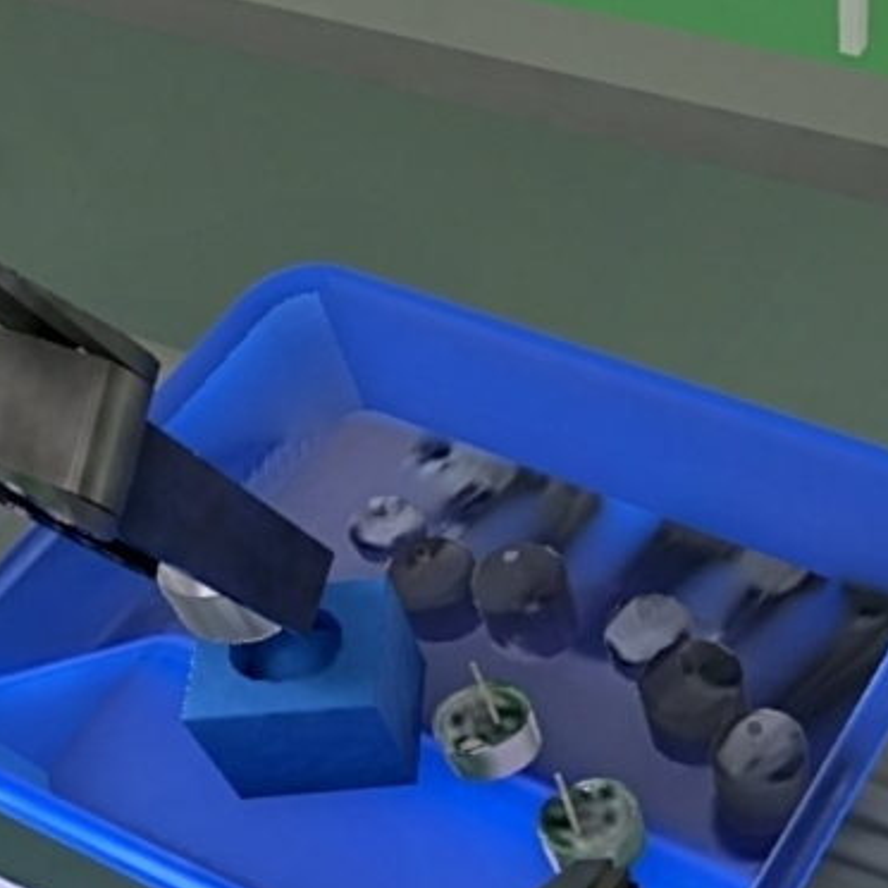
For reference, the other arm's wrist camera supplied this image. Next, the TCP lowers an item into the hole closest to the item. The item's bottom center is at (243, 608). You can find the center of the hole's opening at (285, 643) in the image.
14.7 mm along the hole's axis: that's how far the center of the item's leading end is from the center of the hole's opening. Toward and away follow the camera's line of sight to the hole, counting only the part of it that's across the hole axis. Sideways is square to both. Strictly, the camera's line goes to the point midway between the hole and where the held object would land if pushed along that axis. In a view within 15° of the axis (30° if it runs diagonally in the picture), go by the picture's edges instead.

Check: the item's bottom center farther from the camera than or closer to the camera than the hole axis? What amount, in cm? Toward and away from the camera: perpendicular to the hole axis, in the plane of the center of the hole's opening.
Closer, 0.06 cm
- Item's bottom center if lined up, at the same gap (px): (259, 598)
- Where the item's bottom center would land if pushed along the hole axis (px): (270, 652)
